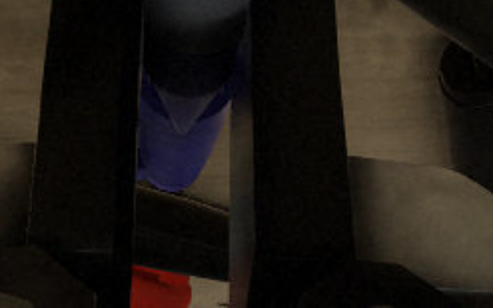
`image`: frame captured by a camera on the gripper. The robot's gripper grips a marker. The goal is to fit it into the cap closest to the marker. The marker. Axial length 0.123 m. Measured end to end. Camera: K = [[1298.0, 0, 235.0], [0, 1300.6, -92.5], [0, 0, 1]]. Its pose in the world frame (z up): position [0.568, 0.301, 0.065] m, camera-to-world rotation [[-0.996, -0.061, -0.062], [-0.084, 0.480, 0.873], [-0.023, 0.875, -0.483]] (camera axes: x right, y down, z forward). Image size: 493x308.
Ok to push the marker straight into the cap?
No. Tilt the marker's rear end 7 deg down in the image, pivoting on its leading end. Shift the marker 9.6 mm up in the image. Then push it straight in.
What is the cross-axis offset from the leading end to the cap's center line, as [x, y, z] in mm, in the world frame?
[-0.7, -0.9, -9.6]
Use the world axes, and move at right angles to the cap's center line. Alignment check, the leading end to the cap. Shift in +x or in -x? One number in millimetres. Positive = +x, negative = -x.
-0.7
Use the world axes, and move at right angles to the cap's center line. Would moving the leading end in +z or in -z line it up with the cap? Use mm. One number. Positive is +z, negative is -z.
-9.6
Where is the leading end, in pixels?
[181, 130]
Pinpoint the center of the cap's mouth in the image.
[187, 72]
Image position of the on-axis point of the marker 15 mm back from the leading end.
[187, 74]
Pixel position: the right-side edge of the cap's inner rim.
[227, 73]
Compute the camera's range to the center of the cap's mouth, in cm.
15.2 cm
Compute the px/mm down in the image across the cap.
8.4
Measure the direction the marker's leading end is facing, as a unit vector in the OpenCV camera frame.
[-0.07, 0.50, 0.86]
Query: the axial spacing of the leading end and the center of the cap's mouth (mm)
11.6
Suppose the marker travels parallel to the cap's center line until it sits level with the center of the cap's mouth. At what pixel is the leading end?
[177, 155]
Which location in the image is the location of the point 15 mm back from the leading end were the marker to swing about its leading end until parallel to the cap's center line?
[188, 93]
